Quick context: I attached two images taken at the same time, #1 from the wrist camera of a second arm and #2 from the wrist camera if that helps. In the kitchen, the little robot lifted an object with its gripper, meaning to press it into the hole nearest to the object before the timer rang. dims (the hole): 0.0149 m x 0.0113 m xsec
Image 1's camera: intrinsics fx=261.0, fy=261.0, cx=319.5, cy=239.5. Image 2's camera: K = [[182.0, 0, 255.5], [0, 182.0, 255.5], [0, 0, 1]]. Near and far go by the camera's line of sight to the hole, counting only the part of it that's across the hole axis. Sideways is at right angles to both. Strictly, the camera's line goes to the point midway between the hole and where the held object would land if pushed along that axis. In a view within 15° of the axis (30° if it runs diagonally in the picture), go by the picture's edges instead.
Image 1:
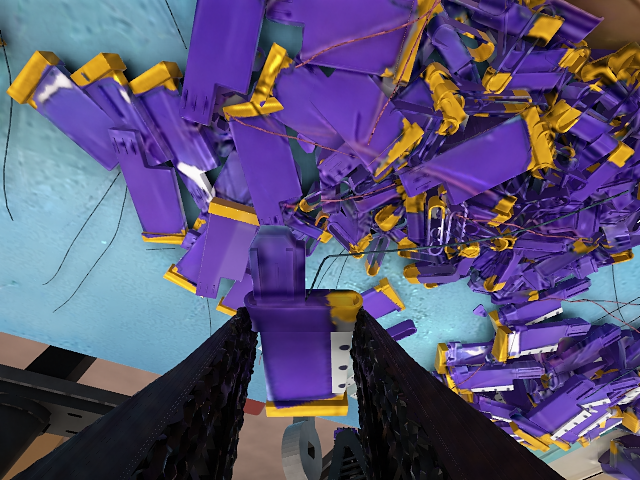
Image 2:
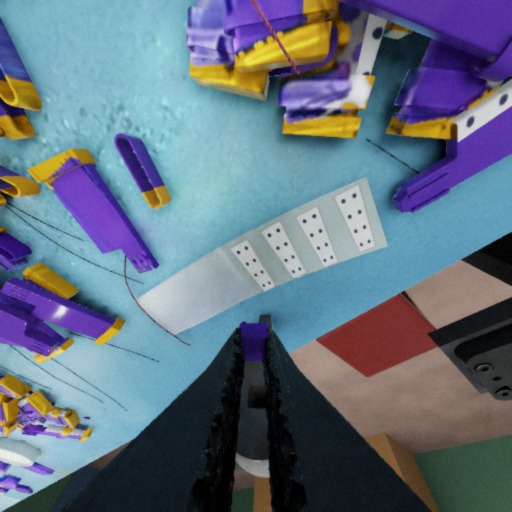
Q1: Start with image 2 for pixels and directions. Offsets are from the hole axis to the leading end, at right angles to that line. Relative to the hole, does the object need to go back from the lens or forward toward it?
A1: Forward toward the lens, 6.7 mm.
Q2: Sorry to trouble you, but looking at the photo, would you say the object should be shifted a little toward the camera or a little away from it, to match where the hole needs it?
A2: toward
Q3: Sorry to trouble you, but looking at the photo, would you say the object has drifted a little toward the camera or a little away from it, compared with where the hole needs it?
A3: away
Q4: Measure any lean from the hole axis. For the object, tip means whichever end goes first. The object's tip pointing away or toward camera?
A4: away
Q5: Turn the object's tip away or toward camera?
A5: toward
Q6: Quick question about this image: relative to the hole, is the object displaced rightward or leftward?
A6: It's displaced rightward.
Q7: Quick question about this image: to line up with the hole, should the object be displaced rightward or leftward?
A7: It should be displaced leftward.
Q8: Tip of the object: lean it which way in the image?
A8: Right
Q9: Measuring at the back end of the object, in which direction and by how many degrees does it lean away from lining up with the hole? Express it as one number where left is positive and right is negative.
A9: -7°
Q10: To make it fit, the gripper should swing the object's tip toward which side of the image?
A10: Right
